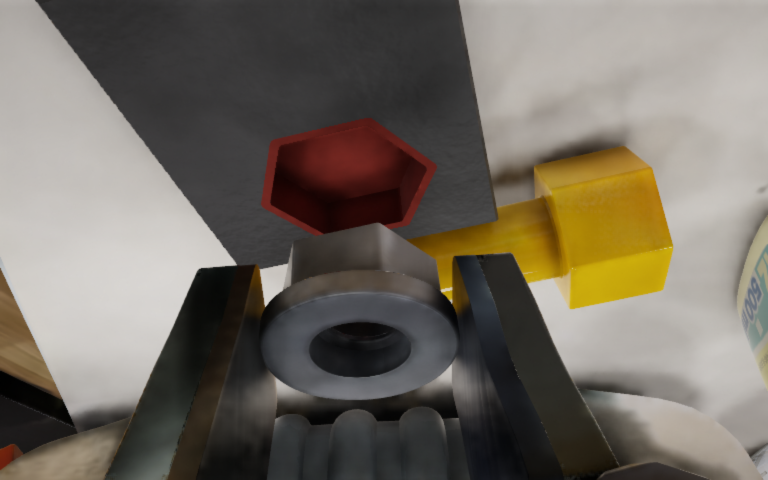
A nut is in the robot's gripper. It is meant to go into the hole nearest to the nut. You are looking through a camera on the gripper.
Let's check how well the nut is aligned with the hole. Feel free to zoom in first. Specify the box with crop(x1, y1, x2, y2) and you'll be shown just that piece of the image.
crop(160, 10, 570, 420)
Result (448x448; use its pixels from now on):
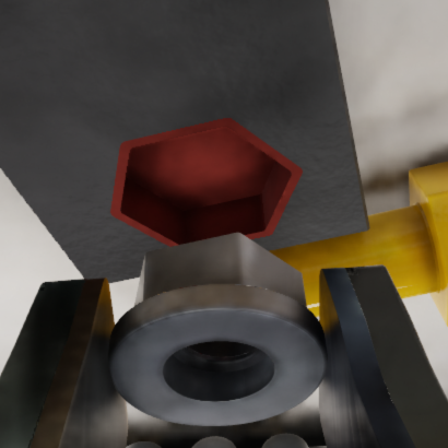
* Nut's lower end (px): (215, 289)
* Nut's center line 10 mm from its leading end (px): (217, 359)
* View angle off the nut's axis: 51°
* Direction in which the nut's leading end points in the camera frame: [-0.06, -0.75, 0.66]
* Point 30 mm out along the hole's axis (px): (213, 392)
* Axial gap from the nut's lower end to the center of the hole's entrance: 18 mm
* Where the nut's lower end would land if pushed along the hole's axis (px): (208, 178)
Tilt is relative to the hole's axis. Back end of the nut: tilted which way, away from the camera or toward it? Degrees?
Toward the camera, 5°
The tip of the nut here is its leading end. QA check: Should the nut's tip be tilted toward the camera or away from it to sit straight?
The tip should be tilted 5° toward the camera.
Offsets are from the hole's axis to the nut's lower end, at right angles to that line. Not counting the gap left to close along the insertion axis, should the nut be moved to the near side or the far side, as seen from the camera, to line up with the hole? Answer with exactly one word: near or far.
far
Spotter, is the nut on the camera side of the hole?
Yes
